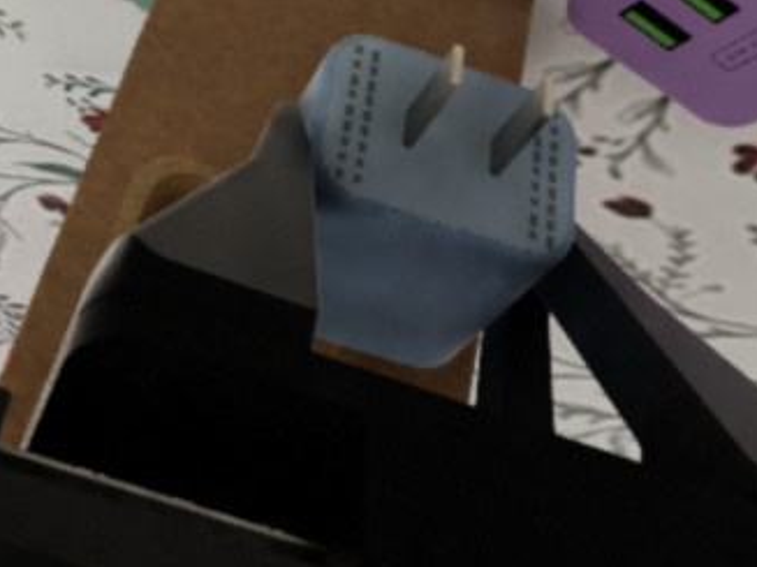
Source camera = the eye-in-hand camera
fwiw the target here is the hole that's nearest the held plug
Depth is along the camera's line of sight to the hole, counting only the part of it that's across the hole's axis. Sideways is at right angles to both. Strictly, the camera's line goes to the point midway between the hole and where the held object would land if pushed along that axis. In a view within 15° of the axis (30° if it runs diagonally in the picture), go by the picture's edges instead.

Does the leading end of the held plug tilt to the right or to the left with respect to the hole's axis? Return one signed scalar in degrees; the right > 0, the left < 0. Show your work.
Leading end at (350, 266)
50 mm back along its center line: (487, 100)
If it were straight, that would be at (483, 100)
The difference has a component of 3.3 px to the right
At about 7.82 px/mm, that's 3.3 / 7.82 = 0.4 mm
Its tail end leans asin(0.4 / 50) = 0° that way
Answer: 0
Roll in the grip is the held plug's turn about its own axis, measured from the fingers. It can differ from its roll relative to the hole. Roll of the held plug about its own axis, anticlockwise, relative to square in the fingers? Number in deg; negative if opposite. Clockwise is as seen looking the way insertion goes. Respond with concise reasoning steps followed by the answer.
Across its leading end, its midline runs from (237, 231) to (460, 300)
Square in the fingers, that would run from (238, 227) to (460, 304)
So it's rolled about 2° anticlockwise
Answer: 2
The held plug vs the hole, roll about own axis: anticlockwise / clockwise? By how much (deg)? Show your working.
Across its leading end, its midline runs from (237, 231) to (460, 300)
Matched to the hole, that would run from (239, 223) to (459, 308)
So it's rolled about 5° anticlockwise
Answer: Anticlockwise, 5°
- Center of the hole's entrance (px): (242, 271)
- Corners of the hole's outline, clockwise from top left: (159, 160), (364, 238), (329, 388), (106, 306)
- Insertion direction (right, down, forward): [-0.30, 0.53, 0.80]
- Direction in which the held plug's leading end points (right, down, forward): [-0.31, 0.53, 0.79]
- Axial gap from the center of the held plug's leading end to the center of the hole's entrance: 18.5 mm
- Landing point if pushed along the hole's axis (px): (314, 312)
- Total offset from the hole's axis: 14.2 mm
